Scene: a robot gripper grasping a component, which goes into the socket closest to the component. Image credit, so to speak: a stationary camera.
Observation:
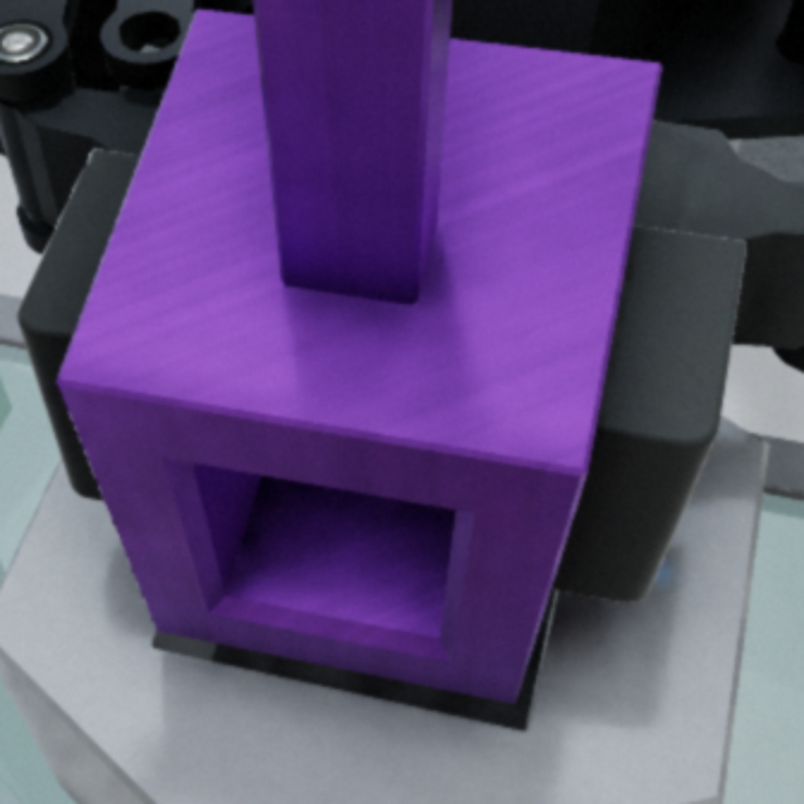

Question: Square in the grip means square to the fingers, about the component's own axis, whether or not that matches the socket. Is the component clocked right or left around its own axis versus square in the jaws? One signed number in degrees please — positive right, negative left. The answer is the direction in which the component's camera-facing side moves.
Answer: 0
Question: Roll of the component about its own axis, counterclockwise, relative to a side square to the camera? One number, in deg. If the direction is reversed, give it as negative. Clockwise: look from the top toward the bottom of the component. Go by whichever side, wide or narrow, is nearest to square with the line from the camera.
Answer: -13
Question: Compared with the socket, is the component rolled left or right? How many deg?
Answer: right, 2 degrees
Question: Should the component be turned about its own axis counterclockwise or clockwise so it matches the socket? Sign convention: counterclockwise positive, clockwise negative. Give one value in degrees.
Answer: -2
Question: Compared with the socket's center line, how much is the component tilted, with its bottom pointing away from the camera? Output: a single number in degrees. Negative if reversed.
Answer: +7
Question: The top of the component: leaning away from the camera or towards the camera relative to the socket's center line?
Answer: towards
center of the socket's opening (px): [380, 533]
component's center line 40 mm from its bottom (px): [370, 132]
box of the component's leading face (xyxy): [154, 339, 576, 705]
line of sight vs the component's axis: 30 degrees
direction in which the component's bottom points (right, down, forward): [0.07, 0.37, 0.93]
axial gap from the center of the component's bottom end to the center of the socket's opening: 4 mm
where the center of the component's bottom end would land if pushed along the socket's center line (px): [370, 534]
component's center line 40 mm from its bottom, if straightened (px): [371, 71]
